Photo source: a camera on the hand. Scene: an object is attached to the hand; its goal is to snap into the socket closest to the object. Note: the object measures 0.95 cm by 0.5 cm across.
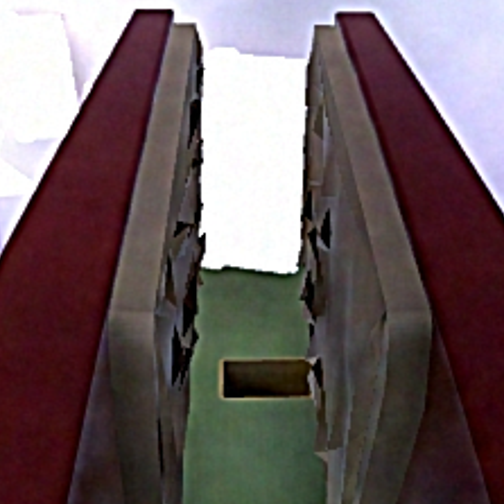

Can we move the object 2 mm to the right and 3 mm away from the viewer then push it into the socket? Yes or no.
No. Tilt the object's tail end 12 degrees toward the viewer, pivoting on its leading end. Roll it 17 degrees anticlockwise, as seen from its tail end. Then make that move, and push it straight in.
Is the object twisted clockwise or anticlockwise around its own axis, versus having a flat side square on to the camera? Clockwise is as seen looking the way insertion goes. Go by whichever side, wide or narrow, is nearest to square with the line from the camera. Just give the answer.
Clockwise
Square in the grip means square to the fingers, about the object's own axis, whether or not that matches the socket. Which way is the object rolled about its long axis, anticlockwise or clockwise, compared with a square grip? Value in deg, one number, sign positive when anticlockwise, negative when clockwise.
-16
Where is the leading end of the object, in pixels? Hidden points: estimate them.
(251, 263)
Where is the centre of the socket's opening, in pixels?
(268, 378)
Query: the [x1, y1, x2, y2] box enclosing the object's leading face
[196, 245, 305, 281]
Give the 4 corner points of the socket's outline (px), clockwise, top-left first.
(223, 360), (312, 359), (316, 396), (222, 397)
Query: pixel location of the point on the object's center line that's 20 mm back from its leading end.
(257, 61)
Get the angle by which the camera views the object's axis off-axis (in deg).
63 degrees
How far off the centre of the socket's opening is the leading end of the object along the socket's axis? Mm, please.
20 mm
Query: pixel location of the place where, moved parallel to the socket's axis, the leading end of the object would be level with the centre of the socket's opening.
(247, 398)
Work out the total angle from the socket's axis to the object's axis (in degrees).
12 degrees
